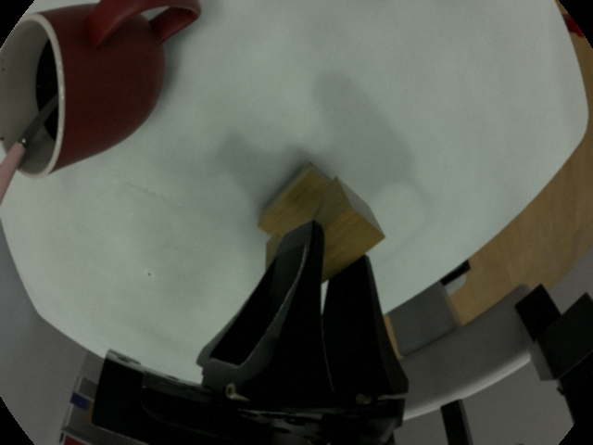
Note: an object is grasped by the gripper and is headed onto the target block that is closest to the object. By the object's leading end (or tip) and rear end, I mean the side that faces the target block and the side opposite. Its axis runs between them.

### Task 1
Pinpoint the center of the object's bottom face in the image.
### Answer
(316, 224)

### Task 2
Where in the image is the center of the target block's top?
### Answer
(297, 211)

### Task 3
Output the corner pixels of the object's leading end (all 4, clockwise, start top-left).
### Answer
(265, 242), (336, 175), (369, 205), (300, 262)

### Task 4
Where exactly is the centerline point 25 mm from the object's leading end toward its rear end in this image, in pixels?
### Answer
(323, 256)

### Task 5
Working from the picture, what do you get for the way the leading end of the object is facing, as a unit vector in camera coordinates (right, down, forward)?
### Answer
[-0.08, -0.61, 0.79]

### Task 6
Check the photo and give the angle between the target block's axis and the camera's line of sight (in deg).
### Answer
33°

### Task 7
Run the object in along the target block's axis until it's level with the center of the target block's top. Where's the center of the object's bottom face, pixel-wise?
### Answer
(313, 202)

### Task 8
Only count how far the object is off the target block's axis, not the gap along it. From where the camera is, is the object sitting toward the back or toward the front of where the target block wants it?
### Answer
front

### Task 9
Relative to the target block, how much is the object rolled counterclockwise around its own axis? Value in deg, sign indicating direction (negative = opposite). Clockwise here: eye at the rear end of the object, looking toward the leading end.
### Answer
-1

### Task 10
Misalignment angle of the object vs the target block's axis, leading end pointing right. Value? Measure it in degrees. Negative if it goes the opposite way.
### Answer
-4

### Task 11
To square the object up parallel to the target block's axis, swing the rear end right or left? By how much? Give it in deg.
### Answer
Left, 4°
